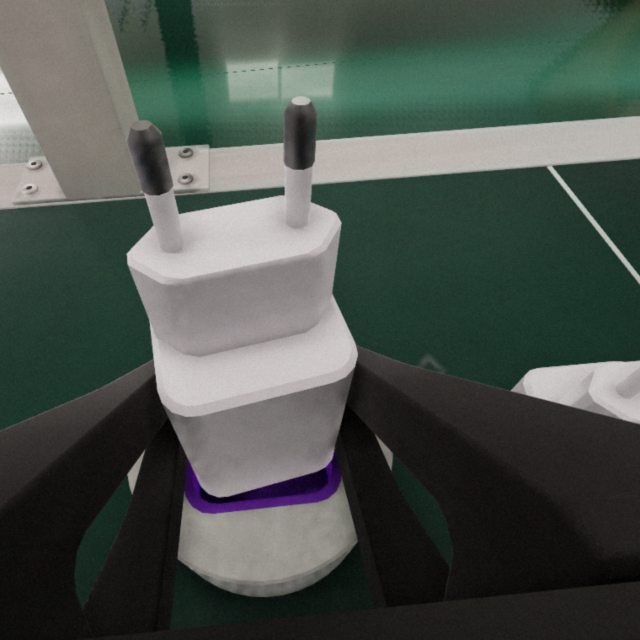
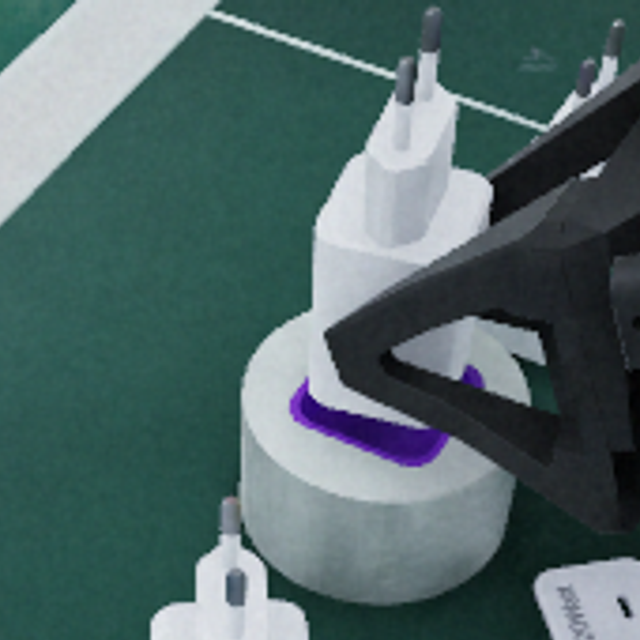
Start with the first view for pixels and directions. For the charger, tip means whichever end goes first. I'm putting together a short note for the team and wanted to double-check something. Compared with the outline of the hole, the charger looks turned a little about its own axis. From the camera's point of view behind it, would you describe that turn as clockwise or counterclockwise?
Counterclockwise

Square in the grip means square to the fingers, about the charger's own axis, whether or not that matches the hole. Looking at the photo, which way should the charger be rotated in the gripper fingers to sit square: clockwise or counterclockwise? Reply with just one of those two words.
clockwise

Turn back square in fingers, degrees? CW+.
+10.0°

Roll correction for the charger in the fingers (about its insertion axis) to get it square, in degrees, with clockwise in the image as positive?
10.0°

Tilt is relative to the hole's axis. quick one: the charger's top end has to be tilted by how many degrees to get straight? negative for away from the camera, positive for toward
+1.6°

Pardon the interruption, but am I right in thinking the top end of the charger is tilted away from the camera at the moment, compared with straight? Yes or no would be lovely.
Yes
